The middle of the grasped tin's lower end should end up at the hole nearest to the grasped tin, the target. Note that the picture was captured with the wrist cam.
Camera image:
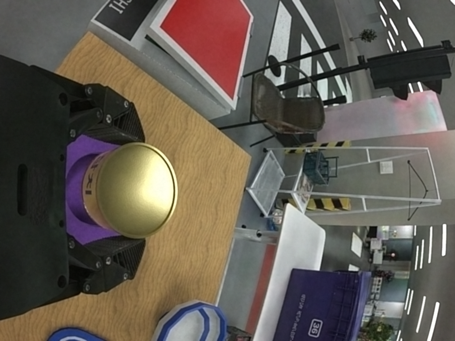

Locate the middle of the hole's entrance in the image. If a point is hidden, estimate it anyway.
[100, 189]
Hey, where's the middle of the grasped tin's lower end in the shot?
[118, 190]
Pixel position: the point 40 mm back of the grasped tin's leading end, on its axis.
[141, 190]
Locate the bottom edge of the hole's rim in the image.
[100, 227]
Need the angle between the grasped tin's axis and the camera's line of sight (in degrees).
26°
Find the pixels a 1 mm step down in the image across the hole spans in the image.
1.0
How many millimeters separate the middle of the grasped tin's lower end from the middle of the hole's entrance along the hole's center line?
Unclear from this far: roughly 17 to 42 mm. A closer look would settle it.
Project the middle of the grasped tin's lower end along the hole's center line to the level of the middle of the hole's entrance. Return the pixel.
[108, 189]
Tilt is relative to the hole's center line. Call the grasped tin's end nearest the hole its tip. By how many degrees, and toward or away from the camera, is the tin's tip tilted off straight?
6 degrees, toward the camera.
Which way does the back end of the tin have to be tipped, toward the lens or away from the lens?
Toward the lens
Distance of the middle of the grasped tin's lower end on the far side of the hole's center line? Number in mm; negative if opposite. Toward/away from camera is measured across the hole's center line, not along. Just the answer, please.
+9
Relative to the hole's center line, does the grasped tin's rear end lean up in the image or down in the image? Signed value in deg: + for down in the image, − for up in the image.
-1
